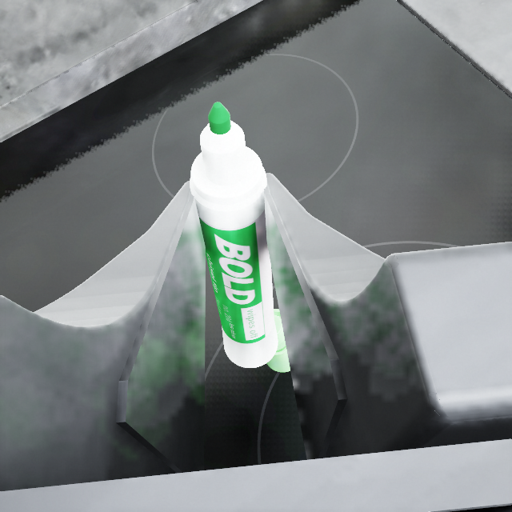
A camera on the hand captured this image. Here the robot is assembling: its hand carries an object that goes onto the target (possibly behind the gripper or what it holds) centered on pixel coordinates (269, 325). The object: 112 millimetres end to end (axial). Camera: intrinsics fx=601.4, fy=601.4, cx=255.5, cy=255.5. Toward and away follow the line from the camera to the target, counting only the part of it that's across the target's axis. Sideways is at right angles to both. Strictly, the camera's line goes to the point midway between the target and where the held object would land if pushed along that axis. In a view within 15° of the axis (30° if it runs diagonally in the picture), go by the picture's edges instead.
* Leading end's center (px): [250, 342]

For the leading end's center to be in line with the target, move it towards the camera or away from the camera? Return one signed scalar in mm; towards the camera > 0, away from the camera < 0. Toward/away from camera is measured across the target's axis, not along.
-4.0
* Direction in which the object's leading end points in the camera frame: [0.05, 0.53, 0.85]
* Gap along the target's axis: 3.4 mm
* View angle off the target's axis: 26.5°

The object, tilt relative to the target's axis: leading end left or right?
Left
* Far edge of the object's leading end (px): [239, 321]
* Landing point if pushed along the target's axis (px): [253, 346]
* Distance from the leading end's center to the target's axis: 9.5 mm
